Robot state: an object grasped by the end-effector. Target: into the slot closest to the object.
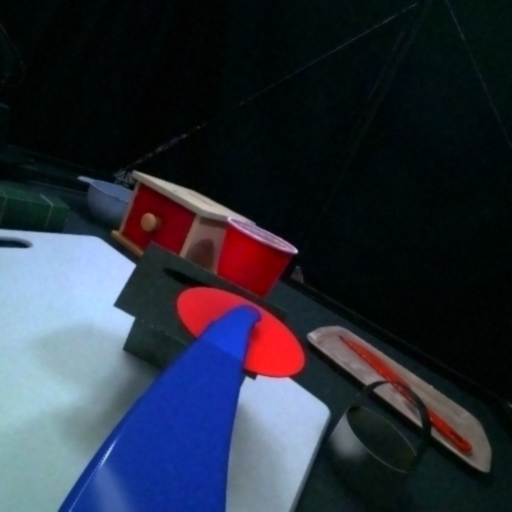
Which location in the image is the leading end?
(248, 300)
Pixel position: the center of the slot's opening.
(211, 293)
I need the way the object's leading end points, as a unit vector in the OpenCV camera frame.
[0.05, -0.21, 0.98]
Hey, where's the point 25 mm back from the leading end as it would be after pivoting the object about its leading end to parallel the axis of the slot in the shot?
(248, 301)
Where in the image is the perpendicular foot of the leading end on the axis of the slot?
(208, 293)
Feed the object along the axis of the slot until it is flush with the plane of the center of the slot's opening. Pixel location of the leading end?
(248, 300)
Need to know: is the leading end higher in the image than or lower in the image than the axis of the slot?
Lower
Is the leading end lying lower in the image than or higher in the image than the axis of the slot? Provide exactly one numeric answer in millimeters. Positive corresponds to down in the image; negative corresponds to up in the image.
4
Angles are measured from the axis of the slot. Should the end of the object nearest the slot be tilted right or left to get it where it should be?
left
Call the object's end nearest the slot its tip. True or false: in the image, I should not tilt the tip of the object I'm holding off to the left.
False
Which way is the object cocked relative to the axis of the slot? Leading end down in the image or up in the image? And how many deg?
Up, 20.2 degrees
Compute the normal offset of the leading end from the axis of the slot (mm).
22 mm
